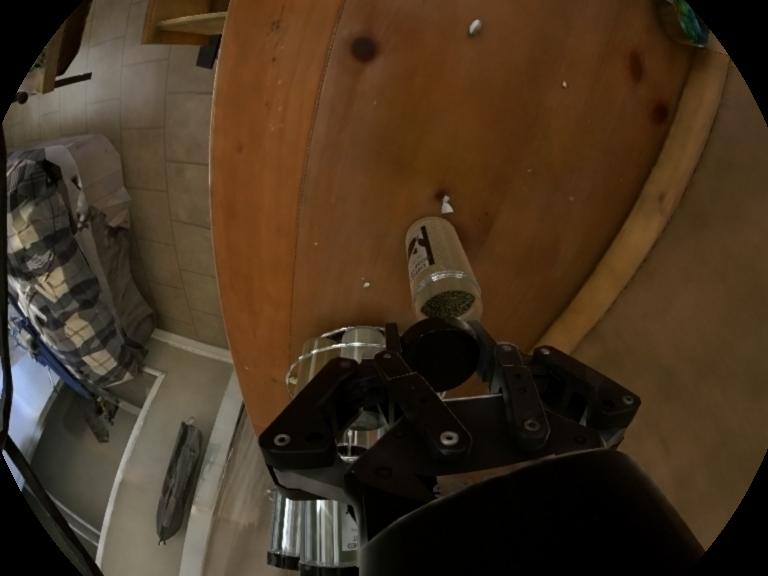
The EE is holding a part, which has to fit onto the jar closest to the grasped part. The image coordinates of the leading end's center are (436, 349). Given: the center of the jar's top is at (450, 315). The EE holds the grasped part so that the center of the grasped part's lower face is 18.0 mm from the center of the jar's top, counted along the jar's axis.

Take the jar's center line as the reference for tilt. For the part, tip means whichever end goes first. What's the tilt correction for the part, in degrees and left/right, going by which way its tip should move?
6° right

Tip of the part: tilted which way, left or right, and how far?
6° to the left

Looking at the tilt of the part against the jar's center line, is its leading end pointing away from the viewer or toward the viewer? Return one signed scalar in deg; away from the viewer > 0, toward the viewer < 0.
12

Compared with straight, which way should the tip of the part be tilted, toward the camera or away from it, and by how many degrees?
Toward the camera, 12°

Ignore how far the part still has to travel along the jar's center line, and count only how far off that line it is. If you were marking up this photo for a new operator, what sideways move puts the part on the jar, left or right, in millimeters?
Right, 12 mm

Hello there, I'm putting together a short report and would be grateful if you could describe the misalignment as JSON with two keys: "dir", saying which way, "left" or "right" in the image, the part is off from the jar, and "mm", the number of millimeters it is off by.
{"dir": "left", "mm": 12}
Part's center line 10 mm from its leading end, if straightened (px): (438, 364)
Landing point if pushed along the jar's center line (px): (432, 326)
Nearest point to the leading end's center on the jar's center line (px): (455, 338)
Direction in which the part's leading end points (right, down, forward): [-0.05, -0.44, 0.90]
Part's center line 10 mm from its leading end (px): (439, 361)
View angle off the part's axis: 40°
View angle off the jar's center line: 46°

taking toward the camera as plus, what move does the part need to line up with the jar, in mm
+6 mm

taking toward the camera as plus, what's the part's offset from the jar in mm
-6 mm
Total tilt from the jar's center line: 14°
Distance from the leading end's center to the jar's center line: 13 mm
